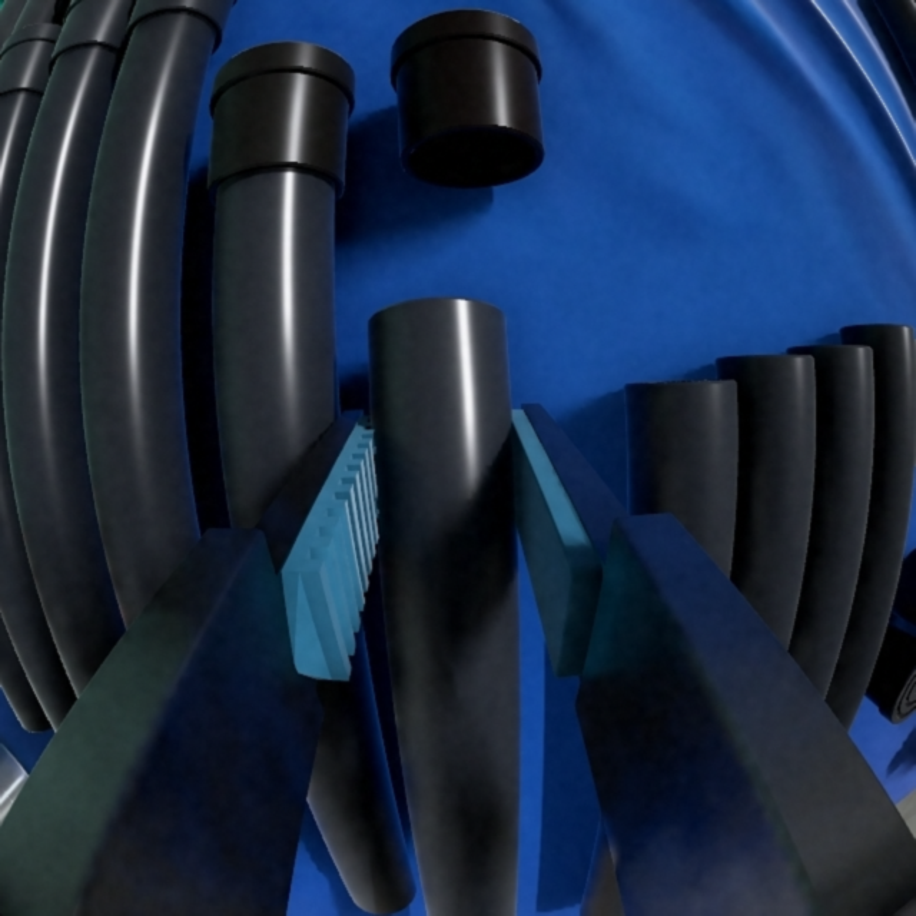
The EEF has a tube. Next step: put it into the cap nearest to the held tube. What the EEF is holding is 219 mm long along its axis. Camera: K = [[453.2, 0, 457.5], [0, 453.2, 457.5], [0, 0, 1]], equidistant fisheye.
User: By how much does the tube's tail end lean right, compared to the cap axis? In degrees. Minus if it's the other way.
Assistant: 0
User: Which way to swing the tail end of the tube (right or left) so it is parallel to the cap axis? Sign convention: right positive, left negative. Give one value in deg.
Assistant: 0
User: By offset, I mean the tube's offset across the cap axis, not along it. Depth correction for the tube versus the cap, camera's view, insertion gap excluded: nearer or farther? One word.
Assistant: farther
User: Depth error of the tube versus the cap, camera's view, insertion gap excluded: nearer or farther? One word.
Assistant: nearer
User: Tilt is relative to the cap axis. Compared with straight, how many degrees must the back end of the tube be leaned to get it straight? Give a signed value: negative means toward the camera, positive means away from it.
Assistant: +9°
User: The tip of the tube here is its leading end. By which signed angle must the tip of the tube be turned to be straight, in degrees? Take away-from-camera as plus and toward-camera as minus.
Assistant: -9°
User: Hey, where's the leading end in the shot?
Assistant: (436, 319)
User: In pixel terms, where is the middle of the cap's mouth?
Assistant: (472, 160)
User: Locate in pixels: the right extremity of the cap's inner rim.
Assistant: (535, 160)
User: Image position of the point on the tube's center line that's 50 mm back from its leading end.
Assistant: (450, 593)
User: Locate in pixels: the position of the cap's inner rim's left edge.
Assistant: (408, 164)
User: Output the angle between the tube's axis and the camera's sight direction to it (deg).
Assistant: 73°
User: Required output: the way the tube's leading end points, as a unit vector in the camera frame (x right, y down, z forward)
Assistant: [-0.05, -1.00, -0.01]
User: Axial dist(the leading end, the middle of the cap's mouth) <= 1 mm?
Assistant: No
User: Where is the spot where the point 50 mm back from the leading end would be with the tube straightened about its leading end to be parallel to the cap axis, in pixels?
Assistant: (450, 579)
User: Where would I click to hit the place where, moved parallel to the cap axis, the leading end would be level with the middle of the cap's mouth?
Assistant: (429, 155)
